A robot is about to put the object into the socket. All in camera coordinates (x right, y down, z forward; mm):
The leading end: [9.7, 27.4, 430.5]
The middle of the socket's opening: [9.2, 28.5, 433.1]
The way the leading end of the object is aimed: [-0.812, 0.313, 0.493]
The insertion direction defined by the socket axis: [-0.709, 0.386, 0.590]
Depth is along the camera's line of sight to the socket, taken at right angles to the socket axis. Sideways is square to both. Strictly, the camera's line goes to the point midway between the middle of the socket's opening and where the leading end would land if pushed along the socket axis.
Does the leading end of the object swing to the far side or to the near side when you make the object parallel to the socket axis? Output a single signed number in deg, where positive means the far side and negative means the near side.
6.9

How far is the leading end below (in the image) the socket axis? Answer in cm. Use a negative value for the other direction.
-0.1

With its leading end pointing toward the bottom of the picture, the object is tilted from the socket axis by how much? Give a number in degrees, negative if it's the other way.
-6.0

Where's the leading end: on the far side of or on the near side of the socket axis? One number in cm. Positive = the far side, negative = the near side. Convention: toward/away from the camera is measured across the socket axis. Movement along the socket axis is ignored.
-0.2
